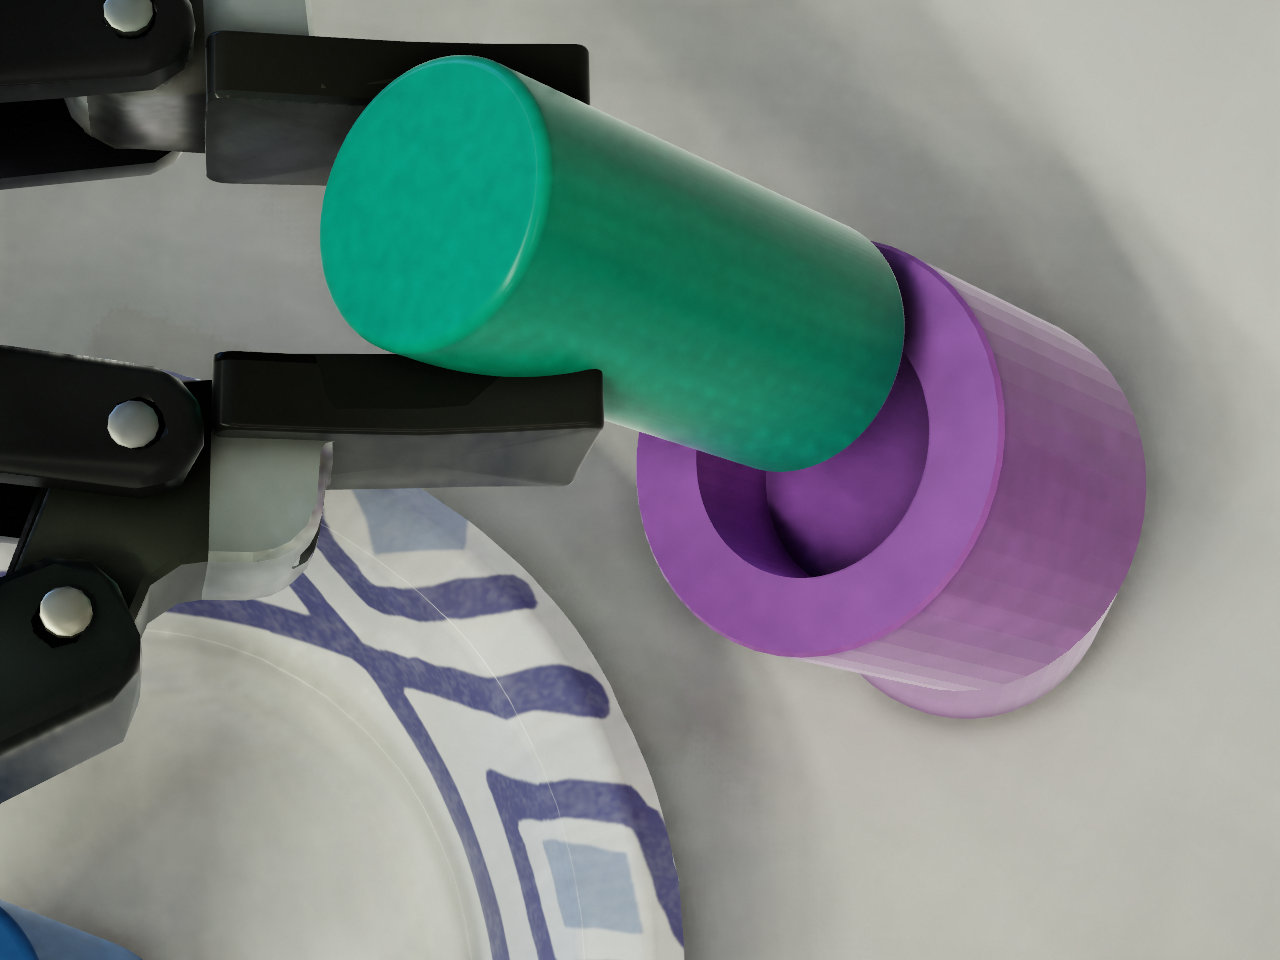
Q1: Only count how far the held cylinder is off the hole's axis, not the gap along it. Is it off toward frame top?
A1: Yes
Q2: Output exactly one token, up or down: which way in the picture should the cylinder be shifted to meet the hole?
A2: down
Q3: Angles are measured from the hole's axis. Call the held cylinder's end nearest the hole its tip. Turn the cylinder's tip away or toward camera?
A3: away
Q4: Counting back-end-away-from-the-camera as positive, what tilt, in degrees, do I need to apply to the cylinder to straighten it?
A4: -4 degrees
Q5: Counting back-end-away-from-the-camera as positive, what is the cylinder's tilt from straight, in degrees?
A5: 4 degrees
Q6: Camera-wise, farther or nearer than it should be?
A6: Farther
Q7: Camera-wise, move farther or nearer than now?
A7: Nearer
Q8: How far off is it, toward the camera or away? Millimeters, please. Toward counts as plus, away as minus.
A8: -3.5 mm
